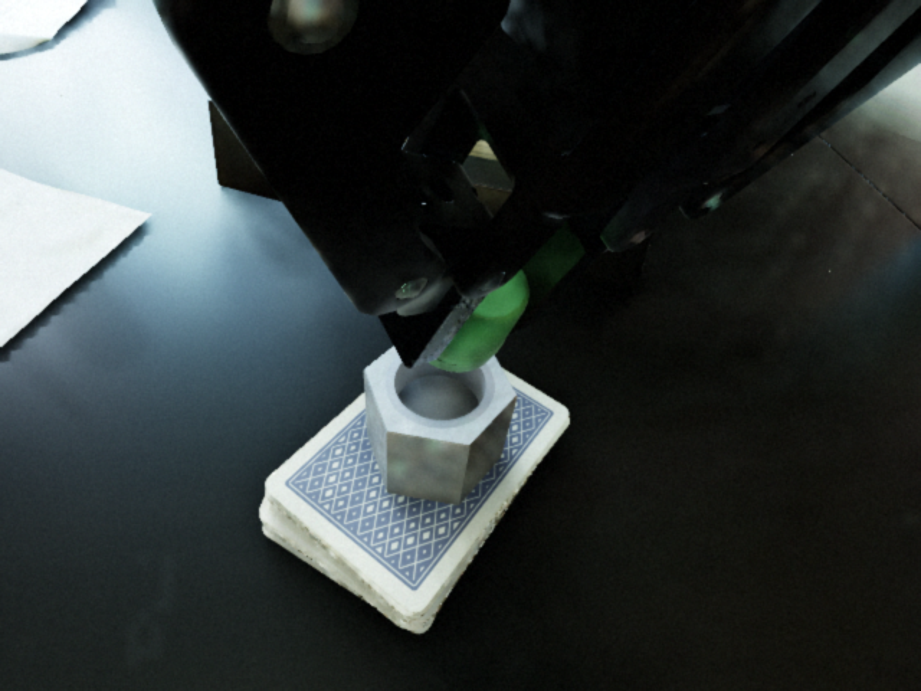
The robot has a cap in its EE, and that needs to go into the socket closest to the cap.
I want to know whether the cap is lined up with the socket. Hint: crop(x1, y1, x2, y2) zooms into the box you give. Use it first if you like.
crop(340, 240, 560, 460)
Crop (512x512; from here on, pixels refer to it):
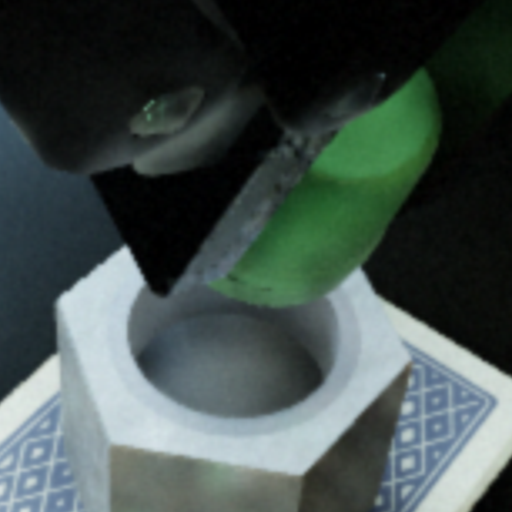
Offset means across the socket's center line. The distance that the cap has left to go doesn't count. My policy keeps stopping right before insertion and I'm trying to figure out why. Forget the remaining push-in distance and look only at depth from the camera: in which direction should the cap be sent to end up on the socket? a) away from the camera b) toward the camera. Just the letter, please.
a
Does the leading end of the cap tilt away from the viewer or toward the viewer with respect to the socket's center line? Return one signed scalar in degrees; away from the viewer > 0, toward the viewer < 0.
8
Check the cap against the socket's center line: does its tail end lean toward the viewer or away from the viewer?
toward
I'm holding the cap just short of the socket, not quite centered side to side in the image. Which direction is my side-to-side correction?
Leftward.
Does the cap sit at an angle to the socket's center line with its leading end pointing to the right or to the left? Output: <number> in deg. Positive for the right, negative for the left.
-14
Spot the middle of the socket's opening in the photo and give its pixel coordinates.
(234, 329)
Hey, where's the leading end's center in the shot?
(258, 208)
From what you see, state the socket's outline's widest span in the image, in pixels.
213
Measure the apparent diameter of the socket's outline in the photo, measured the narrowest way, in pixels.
167
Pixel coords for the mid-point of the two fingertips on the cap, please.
(260, 170)
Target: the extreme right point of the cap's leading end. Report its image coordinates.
(364, 235)
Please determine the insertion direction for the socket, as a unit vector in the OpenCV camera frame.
[-0.09, 0.66, 0.74]
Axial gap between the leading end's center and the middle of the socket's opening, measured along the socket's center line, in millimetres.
24.2 mm
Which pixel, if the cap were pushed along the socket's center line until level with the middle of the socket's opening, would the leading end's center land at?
(243, 341)
